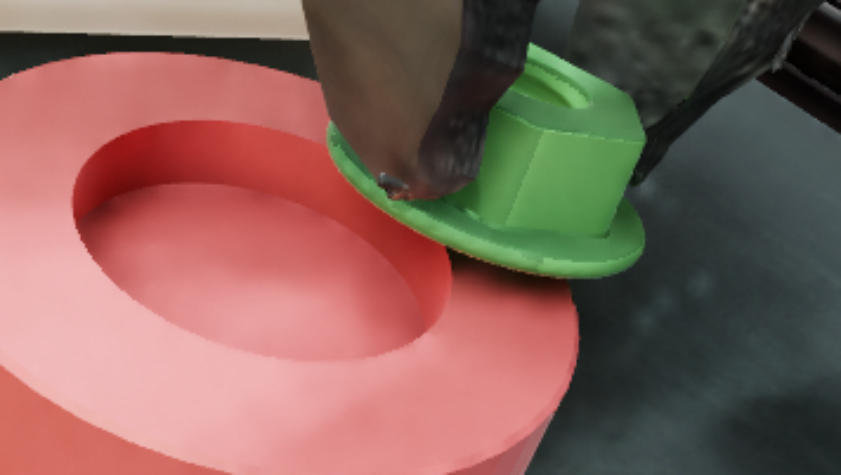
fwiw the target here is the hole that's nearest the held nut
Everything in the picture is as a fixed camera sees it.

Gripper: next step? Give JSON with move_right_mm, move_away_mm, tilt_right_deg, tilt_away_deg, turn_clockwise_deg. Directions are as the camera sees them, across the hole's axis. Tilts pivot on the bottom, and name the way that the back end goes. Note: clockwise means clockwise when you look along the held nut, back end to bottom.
{"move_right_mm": -18.2, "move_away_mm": -15.4, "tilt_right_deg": 0, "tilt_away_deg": -9, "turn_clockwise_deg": 0}
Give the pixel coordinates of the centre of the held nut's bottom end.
[483, 192]
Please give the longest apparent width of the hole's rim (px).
392
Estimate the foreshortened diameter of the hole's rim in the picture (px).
221
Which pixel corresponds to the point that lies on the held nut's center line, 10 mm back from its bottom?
[518, 105]
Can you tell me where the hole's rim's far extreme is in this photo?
[314, 141]
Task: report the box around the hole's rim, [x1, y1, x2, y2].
[72, 120, 450, 361]
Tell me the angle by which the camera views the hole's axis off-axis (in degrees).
55.4
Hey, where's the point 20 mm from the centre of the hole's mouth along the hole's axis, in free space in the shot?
[329, 45]
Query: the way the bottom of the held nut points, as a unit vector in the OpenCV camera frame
[-0.35, 0.85, 0.40]
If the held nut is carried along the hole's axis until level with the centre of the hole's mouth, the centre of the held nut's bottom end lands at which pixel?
[474, 215]
